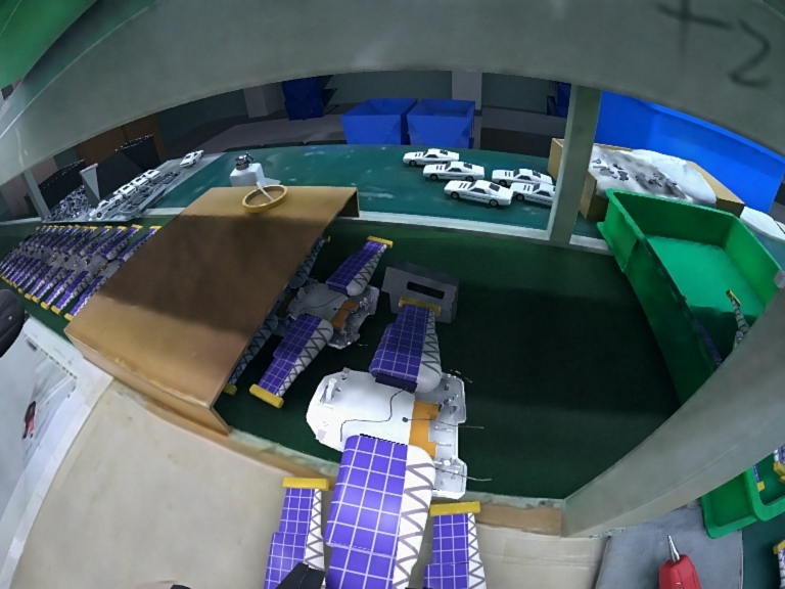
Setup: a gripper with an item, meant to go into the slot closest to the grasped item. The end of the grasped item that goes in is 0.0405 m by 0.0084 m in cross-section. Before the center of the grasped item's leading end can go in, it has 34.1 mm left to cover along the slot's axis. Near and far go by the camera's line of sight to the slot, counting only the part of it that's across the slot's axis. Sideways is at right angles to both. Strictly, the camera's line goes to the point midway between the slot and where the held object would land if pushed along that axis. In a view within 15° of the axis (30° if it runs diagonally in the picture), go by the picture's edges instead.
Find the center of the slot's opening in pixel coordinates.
[425, 290]
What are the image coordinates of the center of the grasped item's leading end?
[420, 303]
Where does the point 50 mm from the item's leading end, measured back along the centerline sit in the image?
[415, 330]
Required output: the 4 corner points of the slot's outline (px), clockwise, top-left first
[408, 280], [445, 292], [442, 300], [406, 288]
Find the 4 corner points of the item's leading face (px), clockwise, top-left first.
[401, 295], [440, 305], [438, 312], [399, 302]
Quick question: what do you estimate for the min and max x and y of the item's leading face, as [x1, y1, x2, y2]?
[399, 295, 440, 312]
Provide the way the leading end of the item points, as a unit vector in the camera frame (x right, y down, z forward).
[0.14, -0.44, 0.89]
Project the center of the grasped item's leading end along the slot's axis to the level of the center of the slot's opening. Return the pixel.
[425, 291]
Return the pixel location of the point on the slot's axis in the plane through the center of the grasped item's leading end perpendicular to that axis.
[420, 302]
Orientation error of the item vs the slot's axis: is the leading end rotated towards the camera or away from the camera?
Towards
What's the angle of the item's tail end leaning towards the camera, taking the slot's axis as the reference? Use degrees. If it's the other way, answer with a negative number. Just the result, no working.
-2
